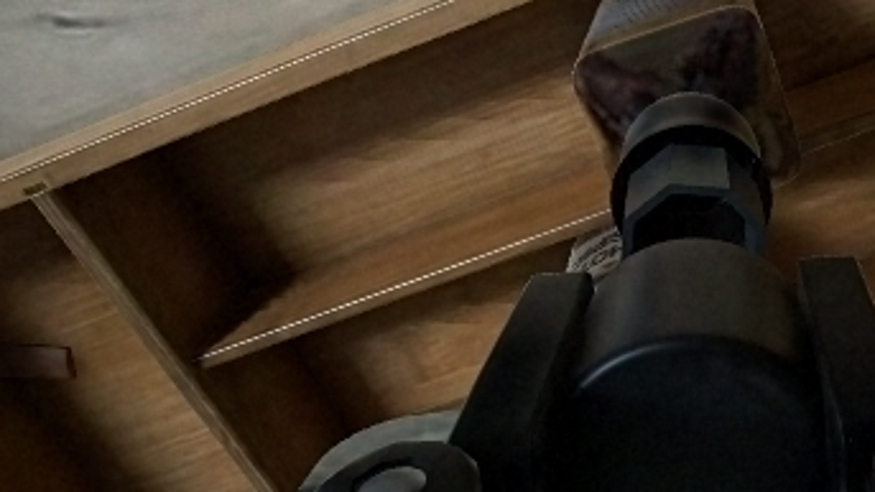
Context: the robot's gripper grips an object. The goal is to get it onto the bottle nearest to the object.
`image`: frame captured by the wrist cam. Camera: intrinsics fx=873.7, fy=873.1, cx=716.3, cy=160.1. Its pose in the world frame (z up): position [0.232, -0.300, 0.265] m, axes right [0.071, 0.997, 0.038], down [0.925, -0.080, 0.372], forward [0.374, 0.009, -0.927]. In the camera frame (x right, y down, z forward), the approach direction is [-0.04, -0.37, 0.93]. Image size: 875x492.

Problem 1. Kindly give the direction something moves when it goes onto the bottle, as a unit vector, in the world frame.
[0.00, 0.00, -1.00]

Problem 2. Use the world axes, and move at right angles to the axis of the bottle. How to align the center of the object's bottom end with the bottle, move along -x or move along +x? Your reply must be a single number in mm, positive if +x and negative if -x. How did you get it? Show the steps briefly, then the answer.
Move right ≈ 0.0 mm, along [0.06, 1.00, 0.00]
Move to the far side ≈ 1.6 mm, along [1.00, -0.06, 0.00]
x: 0.0 × 0.06 + 1.6 × 1.0 = 1.6 mm
Answer: +1.6

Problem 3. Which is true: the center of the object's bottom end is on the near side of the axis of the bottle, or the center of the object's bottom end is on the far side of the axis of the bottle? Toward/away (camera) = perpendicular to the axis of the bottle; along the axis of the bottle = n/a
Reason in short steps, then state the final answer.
Leading end at (695, 338), bottle at (693, 251)
Gap along the axis ≈ 24.4 mm
Pushed straight on, it lands at (693, 241)
Its miss has a component of 9.9 px to the near side
Scale that way ≈ 6.28 px/mm
Offset = 9.9 / 6.28 = 1.6 mm
Answer: near side

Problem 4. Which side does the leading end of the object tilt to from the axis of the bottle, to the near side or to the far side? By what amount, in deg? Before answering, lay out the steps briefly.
Leading end at (695, 338)
20 mm back along its center line: (694, 457)
If it were straight, that would be at (699, 456)
The difference has a component of 0.2 px to the far side
At about 8.48 px/mm, that's 0.2 / 8.48 = 0.0 mm
Its tail end leans asin(0.0 / 20) = 0° that way
Answer: 0°

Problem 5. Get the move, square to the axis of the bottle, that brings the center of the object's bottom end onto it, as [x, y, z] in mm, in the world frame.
[1.6, -0.1, 0.0]

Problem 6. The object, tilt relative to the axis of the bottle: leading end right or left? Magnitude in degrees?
right, 1°

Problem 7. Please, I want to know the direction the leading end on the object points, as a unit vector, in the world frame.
[0.00, 0.02, -1.00]

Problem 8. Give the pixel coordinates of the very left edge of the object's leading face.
(582, 340)

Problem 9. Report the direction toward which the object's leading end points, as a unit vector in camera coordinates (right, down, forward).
[-0.02, -0.37, 0.93]

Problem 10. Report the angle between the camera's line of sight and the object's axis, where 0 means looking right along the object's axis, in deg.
33°

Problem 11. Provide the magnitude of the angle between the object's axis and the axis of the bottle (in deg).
1°
